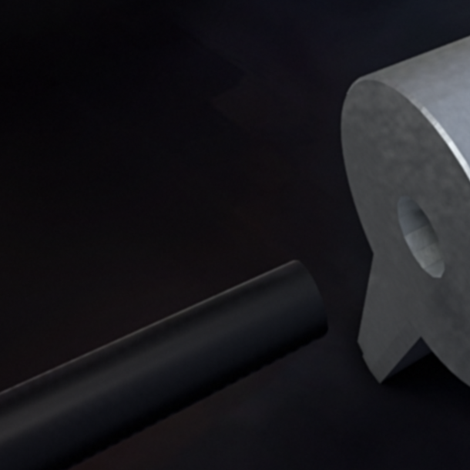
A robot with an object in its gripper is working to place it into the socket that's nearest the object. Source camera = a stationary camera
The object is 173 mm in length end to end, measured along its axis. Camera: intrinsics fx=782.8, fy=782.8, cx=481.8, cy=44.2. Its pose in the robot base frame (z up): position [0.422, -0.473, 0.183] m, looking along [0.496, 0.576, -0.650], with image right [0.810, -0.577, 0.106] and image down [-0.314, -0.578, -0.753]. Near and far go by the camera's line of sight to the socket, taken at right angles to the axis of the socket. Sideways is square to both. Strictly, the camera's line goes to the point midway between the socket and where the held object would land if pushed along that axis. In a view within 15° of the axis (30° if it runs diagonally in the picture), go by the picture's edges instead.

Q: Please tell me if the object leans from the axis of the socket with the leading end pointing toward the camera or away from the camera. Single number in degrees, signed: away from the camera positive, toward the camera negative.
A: 4
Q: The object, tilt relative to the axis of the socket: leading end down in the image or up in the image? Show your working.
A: Leading end at [309, 297]
30 mm back along its center line: [102, 397]
If it were straight, that would be at [104, 403]
The difference has a component of 6.8 px up in the image
At about 7.64 px/mm, that's 6.8 / 7.64 = 0.9 mm
Its back end leans asin(0.9 / 30) = 2° that way, so its leading end points down in the image
Final answer: down
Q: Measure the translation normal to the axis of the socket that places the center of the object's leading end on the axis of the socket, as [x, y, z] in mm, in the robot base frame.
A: [0.0, 0.7, 0.0]
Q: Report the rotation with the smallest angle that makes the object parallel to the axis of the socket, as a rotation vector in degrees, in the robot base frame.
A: [0, -4, 0]
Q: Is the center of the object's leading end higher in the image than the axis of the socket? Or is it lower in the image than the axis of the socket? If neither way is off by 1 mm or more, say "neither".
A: neither
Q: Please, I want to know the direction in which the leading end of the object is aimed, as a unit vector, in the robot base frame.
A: [1.00, 0.01, -0.07]
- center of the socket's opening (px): [420, 236]
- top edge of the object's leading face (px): [294, 260]
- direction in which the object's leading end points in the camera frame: [0.80, -0.26, 0.54]
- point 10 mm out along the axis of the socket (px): [367, 263]
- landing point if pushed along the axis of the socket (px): [422, 239]
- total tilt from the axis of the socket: 4 degrees
